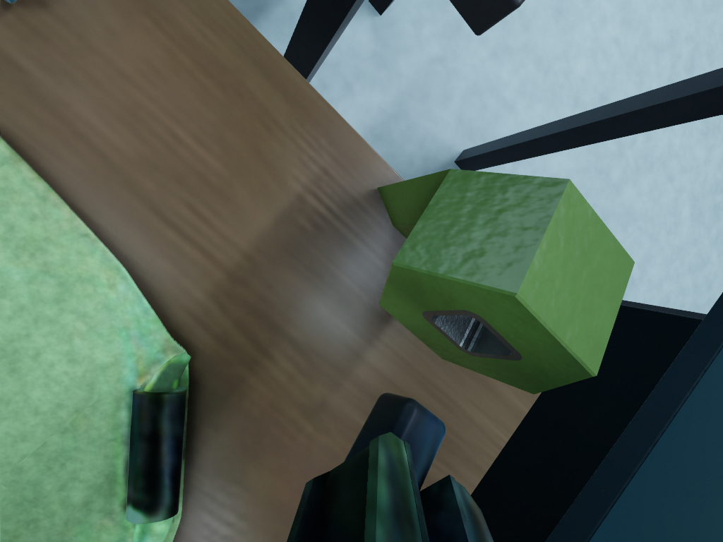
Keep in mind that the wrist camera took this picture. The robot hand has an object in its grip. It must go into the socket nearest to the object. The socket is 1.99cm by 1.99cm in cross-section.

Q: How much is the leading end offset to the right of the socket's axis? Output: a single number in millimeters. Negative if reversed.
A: -4
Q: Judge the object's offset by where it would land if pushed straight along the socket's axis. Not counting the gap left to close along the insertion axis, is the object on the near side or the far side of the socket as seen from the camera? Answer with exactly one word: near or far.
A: near
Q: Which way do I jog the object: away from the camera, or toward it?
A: away
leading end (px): [415, 406]
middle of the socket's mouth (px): [469, 335]
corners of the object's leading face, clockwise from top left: [381, 387], [414, 395], [452, 425], [416, 415]
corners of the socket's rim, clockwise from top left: [426, 315], [473, 315], [516, 356], [466, 352]
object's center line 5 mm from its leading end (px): [406, 423]
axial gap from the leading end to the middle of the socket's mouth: 27 mm
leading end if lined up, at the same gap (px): [429, 417]
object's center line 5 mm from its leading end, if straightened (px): [406, 423]
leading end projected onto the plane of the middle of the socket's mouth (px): [458, 322]
